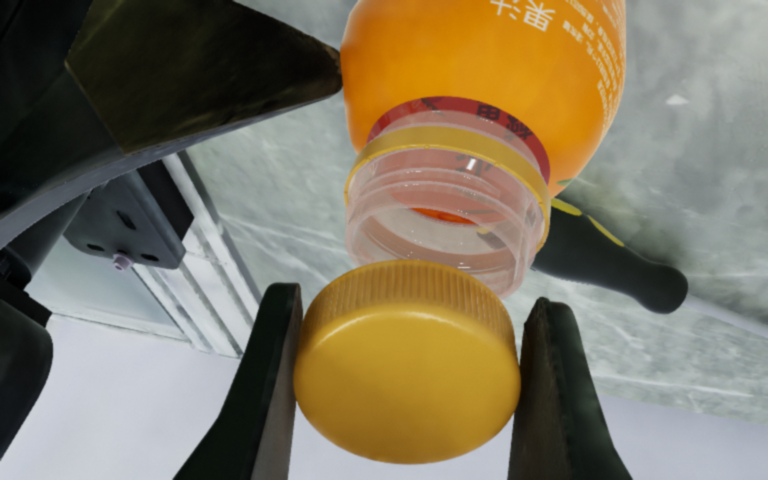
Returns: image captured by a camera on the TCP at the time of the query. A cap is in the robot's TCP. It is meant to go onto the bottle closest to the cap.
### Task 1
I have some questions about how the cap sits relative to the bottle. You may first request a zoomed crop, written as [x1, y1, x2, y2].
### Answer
[210, 130, 560, 480]
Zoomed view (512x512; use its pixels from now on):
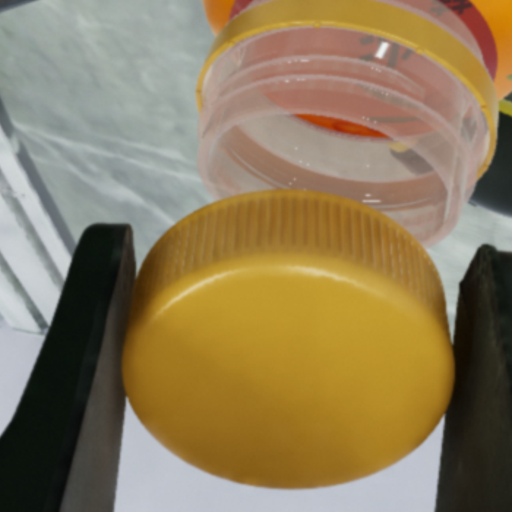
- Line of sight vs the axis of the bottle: 58°
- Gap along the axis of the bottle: 12.8 mm
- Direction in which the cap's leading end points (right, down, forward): [0.04, -0.56, 0.83]
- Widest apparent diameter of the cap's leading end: 311 px
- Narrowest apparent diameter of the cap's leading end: 230 px
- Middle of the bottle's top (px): (325, 192)

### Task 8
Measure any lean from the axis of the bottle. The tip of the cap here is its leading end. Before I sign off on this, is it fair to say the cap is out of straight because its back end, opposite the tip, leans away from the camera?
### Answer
No

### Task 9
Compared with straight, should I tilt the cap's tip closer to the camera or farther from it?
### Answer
Closer to the camera.

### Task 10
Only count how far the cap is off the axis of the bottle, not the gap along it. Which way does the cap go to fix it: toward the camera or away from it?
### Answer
Toward the camera, 10.8 mm.

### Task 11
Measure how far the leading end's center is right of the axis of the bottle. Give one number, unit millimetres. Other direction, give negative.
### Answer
-0.8
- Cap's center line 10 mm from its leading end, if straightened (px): (269, 386)
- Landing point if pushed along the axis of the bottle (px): (308, 231)

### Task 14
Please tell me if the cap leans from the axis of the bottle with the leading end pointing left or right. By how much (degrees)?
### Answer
Left, 9°

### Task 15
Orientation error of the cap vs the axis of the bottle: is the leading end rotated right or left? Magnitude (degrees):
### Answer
Left, 9°
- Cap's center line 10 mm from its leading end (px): (287, 372)
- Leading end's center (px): (288, 314)
